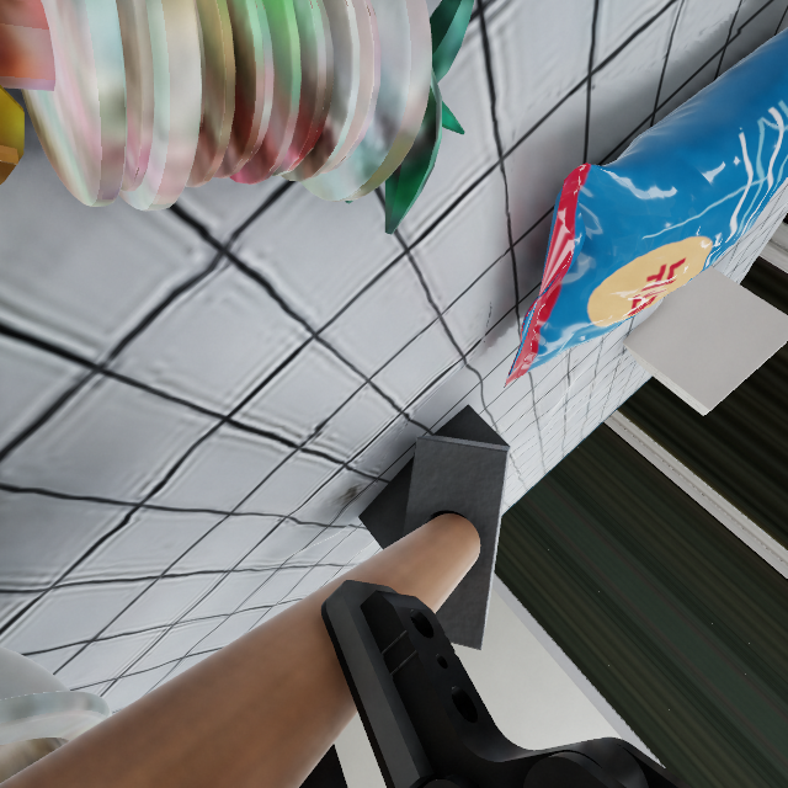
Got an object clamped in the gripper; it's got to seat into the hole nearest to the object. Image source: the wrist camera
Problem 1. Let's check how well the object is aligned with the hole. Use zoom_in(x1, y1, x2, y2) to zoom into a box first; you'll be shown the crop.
zoom_in(400, 440, 560, 600)
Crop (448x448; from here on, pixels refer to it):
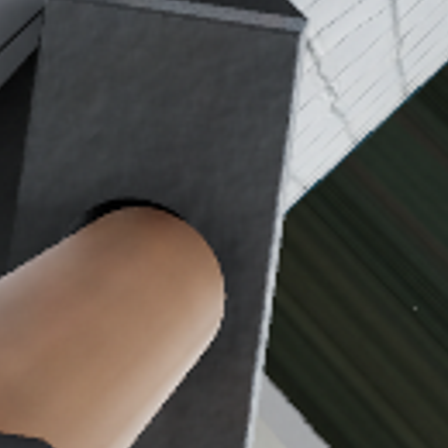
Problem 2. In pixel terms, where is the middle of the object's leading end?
(145, 288)
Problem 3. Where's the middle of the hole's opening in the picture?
(132, 280)
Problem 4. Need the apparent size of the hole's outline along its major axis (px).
169 px
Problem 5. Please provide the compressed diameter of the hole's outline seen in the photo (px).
157 px
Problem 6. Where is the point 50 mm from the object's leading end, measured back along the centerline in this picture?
(54, 368)
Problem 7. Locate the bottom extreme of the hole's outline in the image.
(133, 363)
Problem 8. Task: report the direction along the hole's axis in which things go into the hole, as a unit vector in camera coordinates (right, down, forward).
[0.25, 0.07, 0.97]
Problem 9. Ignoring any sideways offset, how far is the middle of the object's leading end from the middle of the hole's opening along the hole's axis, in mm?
Unclear from nearly end-on: about 0 to 9 mm. A side view would settle it.
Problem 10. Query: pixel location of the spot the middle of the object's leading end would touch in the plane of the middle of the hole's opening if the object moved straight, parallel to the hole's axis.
(149, 281)
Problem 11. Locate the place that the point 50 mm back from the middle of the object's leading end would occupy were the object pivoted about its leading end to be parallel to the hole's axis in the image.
(92, 373)
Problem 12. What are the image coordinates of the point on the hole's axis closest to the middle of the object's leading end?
(128, 286)
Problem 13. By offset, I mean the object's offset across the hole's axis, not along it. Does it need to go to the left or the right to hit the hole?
left
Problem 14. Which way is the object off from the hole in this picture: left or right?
right
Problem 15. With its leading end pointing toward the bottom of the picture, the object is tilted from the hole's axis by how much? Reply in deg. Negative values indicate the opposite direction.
0
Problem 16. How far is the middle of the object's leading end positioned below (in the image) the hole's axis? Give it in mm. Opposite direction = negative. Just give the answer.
0.1
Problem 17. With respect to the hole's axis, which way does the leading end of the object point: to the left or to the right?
right
